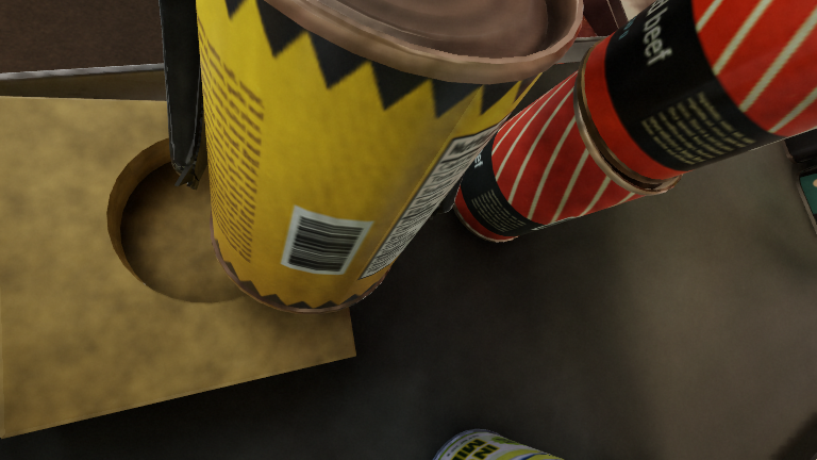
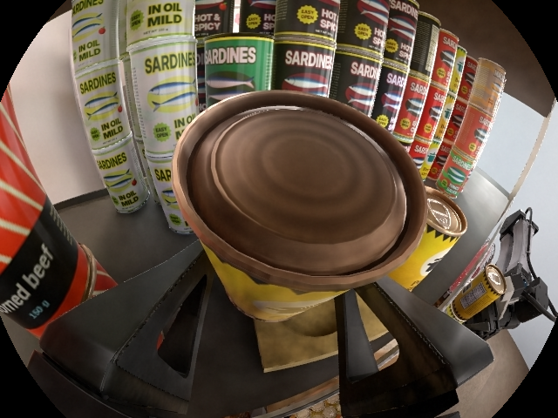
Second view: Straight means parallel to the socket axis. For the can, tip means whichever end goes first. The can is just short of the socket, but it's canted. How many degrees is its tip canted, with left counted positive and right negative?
+7°

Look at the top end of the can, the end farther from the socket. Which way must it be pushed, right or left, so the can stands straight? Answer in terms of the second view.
Left

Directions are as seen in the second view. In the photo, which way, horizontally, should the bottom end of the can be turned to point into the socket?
Right

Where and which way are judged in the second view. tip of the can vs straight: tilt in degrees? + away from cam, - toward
+13°

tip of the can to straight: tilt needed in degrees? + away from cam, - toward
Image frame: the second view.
-13°

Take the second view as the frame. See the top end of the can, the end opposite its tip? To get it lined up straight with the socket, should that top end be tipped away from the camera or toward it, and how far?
Away from the camera, 13 degrees.

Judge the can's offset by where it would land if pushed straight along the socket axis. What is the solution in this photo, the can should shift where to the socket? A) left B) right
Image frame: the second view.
B

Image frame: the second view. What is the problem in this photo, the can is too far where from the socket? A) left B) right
A

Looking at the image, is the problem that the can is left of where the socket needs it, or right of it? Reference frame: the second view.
It's left of it.
